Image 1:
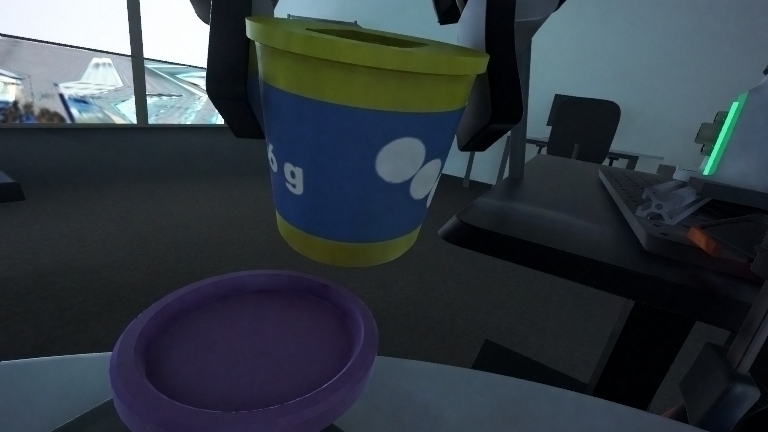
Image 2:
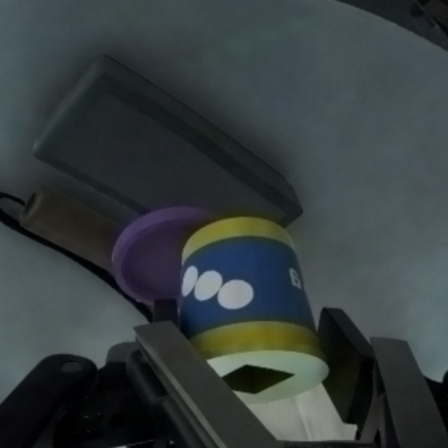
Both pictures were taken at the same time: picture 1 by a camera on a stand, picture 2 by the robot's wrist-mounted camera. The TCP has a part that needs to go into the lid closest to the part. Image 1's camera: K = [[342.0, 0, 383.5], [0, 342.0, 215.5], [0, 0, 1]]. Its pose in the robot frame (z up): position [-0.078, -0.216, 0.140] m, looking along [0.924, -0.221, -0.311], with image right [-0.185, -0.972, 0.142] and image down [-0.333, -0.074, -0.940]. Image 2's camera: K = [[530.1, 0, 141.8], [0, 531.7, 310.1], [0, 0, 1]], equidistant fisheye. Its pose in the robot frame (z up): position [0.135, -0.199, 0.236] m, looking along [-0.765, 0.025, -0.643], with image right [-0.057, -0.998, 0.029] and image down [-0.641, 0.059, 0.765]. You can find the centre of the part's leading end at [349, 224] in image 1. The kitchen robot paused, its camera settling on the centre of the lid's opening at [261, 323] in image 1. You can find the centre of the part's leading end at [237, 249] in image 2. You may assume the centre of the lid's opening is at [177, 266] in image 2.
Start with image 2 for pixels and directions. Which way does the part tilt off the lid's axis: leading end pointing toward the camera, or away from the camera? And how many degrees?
Toward, 12°

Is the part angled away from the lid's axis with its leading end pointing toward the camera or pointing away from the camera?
Toward

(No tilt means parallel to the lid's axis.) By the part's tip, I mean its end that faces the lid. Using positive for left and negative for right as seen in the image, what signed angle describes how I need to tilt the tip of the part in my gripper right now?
4°

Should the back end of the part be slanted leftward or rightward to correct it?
It should be slanted rightward.

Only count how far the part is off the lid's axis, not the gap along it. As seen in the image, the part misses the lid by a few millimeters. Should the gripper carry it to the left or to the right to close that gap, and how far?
To the left, 22.5 mm

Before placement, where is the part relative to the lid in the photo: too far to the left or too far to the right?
It's too far to the right.

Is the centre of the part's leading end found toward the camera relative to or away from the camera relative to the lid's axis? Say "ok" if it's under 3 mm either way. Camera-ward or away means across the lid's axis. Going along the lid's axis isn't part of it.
Toward

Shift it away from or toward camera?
Away

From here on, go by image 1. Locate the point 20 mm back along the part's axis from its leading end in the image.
[356, 156]

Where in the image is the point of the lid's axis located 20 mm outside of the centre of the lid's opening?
[264, 238]

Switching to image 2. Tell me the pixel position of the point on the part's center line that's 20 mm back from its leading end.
[243, 300]

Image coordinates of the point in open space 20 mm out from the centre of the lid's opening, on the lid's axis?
[181, 305]

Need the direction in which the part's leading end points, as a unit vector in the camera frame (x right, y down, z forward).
[0.00, -0.89, 0.46]

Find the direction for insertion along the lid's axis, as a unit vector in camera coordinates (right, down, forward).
[-0.03, -0.77, 0.64]

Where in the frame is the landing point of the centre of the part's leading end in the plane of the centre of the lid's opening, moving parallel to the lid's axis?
[230, 219]

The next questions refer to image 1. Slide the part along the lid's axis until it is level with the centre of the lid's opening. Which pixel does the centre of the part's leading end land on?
[343, 274]

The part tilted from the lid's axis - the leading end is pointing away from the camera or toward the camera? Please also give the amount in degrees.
Away, 12°

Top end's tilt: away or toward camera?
toward

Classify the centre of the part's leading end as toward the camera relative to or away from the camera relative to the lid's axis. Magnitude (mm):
Away, 23.3 mm

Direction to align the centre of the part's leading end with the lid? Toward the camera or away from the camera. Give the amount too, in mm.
Toward, 23.3 mm
